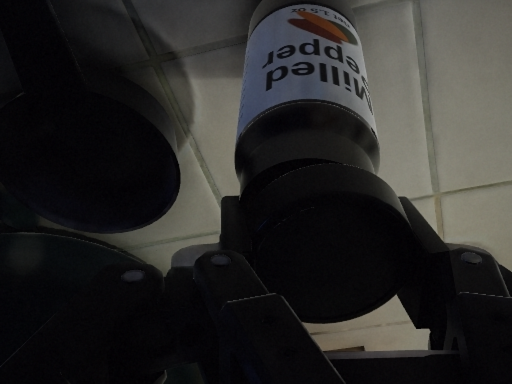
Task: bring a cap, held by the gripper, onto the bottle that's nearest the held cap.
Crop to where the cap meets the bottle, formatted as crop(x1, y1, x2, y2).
crop(150, 50, 420, 320)
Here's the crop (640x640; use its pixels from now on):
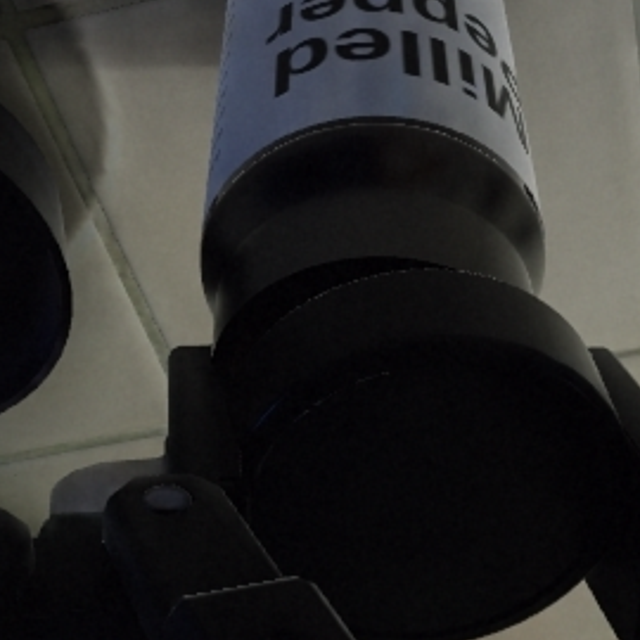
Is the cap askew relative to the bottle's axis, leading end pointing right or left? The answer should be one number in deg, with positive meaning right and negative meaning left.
-6
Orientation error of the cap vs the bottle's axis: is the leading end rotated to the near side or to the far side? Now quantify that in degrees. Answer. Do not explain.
far side, 8°
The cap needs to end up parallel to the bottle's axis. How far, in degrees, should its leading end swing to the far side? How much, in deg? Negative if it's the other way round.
-8
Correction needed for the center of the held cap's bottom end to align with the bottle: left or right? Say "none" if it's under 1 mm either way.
left
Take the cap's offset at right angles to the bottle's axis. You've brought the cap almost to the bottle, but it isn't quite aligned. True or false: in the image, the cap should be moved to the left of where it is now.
True
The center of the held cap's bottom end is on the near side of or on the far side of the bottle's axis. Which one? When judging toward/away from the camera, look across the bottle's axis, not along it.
far side
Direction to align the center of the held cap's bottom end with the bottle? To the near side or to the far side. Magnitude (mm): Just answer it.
near side, 1 mm
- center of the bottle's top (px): (375, 384)
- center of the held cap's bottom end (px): (409, 430)
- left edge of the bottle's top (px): (208, 390)
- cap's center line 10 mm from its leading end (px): (422, 487)
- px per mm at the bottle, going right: 8.5
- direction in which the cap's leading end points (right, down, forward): [-0.05, -0.57, 0.82]
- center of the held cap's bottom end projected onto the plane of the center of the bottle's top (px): (407, 390)
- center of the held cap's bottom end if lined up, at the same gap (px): (376, 424)
